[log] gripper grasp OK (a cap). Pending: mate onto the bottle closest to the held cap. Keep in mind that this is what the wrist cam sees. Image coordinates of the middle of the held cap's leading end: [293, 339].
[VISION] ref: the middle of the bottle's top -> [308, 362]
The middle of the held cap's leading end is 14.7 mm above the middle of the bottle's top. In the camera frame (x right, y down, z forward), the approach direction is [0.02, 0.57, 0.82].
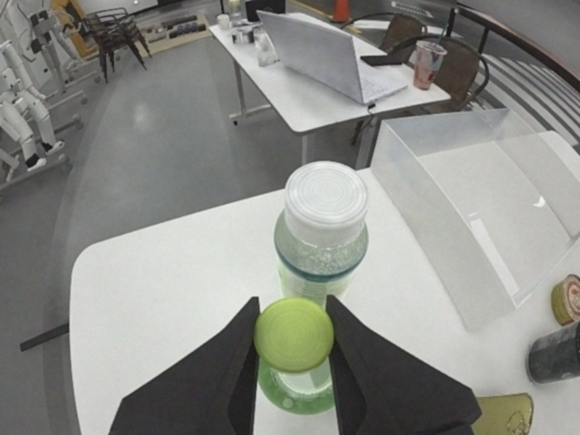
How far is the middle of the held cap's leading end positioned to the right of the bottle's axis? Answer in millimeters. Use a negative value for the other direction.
-6.5
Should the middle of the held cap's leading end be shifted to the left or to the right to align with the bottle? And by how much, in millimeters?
Right, 6.5 mm
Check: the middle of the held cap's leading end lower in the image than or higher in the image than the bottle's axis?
Higher
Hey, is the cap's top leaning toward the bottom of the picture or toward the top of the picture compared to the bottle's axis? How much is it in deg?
Up, 2°
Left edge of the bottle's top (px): [279, 363]
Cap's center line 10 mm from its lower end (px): [293, 334]
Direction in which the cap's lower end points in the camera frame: [0.02, 0.60, 0.80]
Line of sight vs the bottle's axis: 4°
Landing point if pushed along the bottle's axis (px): [294, 343]
